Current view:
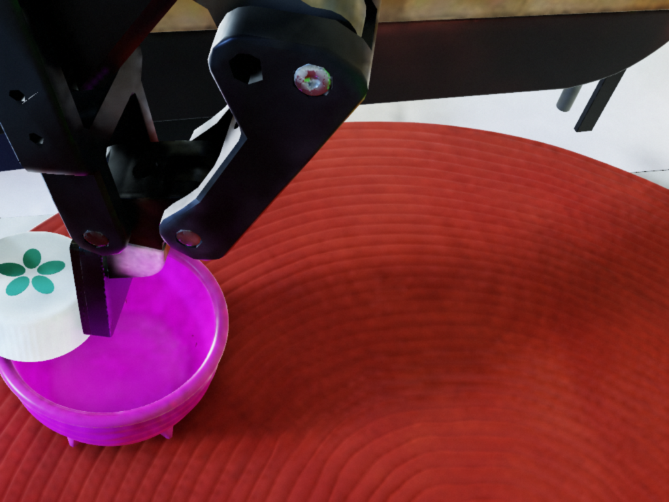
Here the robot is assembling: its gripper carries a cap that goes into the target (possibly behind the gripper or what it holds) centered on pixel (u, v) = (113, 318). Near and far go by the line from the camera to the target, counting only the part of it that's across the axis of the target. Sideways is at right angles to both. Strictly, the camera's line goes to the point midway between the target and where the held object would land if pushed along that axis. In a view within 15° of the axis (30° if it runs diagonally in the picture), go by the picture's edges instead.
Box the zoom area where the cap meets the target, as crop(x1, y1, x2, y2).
crop(0, 102, 400, 502)
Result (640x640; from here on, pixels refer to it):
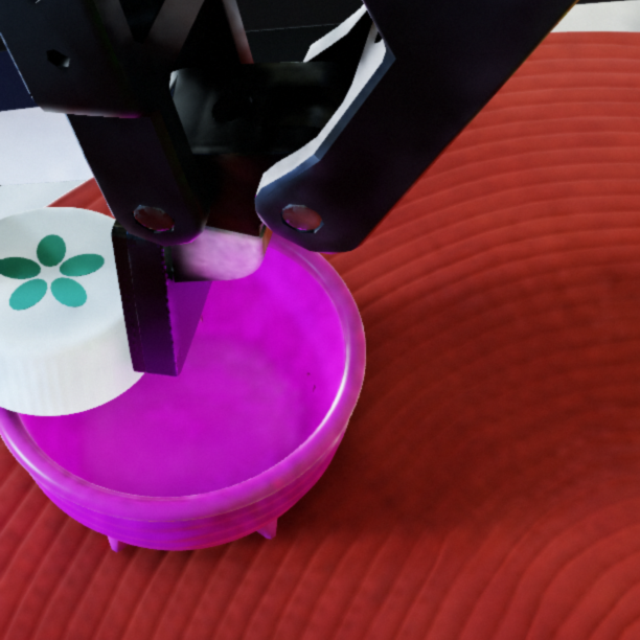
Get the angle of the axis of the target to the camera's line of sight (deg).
34.1°
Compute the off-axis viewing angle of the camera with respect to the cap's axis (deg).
39.4°
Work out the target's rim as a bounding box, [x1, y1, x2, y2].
[5, 218, 345, 494]
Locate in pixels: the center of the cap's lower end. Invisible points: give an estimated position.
(62, 341)
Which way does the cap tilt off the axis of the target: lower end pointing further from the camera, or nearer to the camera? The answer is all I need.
nearer
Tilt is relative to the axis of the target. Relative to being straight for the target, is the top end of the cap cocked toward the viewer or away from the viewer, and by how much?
Away from the viewer, 4.2°
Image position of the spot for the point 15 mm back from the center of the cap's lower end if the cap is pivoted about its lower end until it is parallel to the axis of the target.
(46, 284)
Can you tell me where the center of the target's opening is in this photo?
(180, 345)
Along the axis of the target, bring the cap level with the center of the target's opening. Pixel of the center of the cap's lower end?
(64, 351)
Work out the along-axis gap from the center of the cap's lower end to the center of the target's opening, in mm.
2.9 mm
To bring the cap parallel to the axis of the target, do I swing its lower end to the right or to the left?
right
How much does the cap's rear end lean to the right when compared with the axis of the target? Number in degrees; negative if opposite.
2.5
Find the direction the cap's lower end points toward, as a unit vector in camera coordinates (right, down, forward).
[-0.16, 0.68, 0.71]
